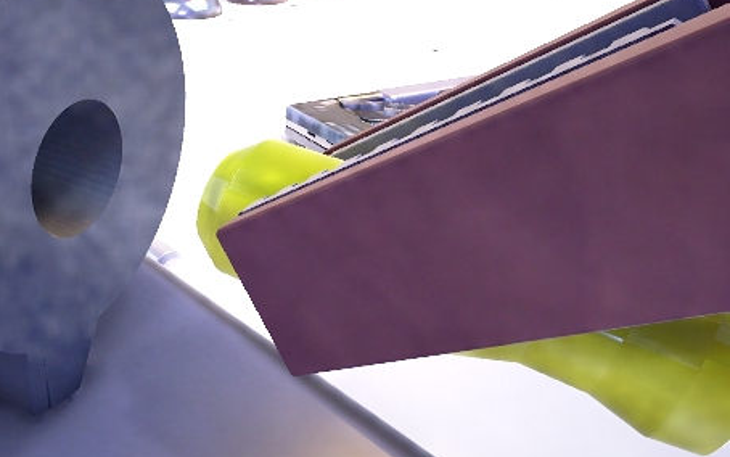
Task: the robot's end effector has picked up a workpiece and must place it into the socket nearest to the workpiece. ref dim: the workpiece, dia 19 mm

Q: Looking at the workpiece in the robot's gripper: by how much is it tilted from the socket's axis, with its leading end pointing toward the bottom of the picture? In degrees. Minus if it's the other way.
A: -3
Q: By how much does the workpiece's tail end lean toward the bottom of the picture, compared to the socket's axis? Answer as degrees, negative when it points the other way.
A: 3
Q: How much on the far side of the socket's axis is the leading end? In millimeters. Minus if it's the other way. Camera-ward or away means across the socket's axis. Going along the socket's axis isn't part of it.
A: 4.0
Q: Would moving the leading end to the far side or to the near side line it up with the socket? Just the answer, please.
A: Near side
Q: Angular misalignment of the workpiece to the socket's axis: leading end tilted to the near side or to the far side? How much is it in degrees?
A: Near side, 1 degree
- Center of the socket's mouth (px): [80, 170]
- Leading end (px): [221, 197]
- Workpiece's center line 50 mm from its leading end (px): [648, 358]
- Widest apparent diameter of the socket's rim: 143 px
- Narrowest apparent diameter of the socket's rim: 85 px
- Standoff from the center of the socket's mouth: 21.3 mm
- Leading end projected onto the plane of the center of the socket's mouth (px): [99, 160]
